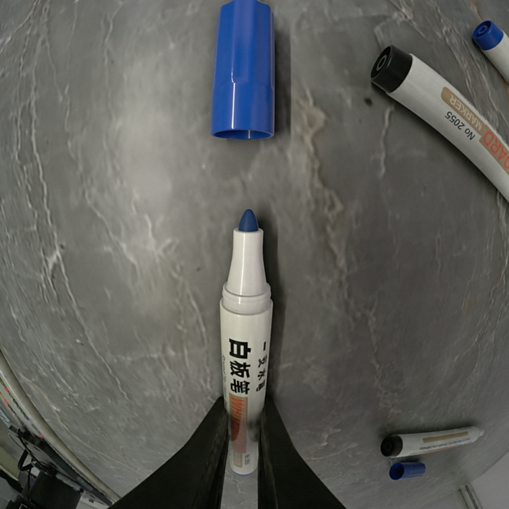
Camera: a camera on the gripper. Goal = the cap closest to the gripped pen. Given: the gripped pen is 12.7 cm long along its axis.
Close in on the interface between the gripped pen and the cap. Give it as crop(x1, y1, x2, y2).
crop(140, 60, 410, 330)
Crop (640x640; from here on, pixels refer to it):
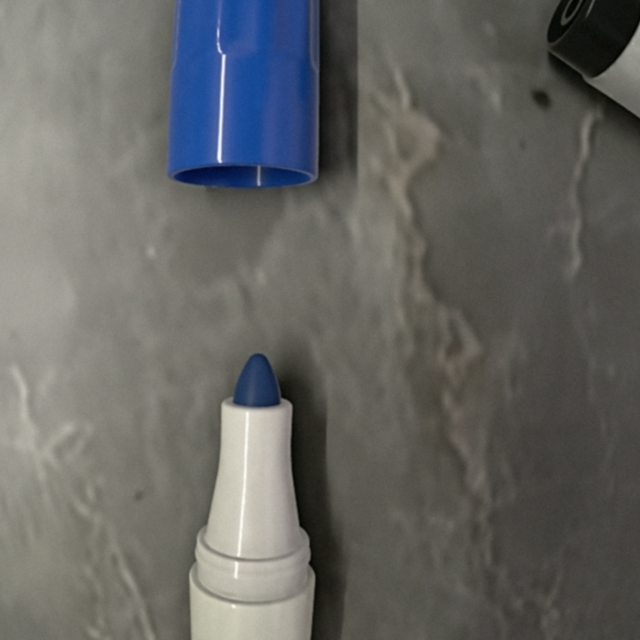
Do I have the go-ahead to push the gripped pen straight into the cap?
Yes. It's lined up and straight, so push it straight in.
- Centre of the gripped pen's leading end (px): (258, 353)
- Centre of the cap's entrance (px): (242, 177)
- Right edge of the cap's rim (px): (308, 179)
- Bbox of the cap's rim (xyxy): [176, 166, 307, 186]
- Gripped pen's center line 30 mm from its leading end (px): (251, 620)
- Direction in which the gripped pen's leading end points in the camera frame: [0.04, -0.95, -0.31]
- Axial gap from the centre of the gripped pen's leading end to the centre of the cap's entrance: 0.0169 m
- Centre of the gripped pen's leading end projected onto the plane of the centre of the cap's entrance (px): (261, 177)
